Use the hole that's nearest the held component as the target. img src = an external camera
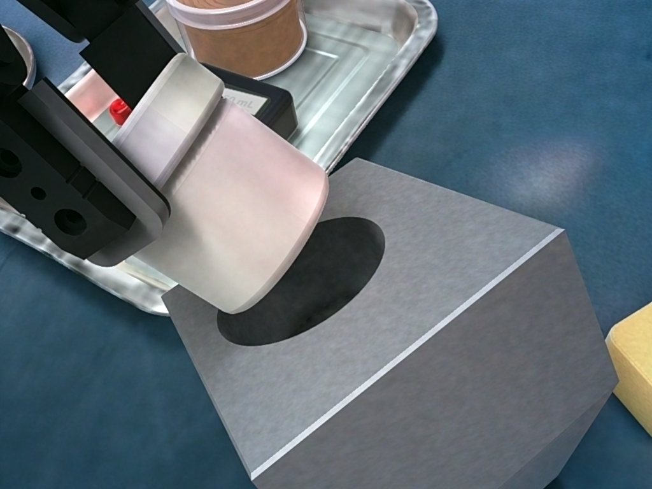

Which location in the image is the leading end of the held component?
(279, 243)
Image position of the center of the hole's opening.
(298, 275)
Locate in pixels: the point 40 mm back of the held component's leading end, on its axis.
(153, 158)
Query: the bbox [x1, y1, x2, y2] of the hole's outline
[217, 216, 384, 346]
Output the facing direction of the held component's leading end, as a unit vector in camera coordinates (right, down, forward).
[0.78, 0.54, 0.32]
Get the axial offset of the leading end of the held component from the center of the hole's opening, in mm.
10.2 mm
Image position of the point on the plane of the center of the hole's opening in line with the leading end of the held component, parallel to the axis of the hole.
(296, 270)
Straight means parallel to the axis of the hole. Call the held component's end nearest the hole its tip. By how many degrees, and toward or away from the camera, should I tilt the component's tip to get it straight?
9 degrees, away from the camera.
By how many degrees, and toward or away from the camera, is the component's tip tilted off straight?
9 degrees, toward the camera.
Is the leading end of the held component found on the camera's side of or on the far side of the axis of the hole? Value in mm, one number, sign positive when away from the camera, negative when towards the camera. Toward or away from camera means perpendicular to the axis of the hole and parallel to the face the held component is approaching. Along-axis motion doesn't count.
+3.0
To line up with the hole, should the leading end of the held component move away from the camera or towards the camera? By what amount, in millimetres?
towards, 3.0 mm
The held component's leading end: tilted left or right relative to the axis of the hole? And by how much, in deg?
right, 22°
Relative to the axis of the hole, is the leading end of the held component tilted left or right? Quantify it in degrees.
right, 22°
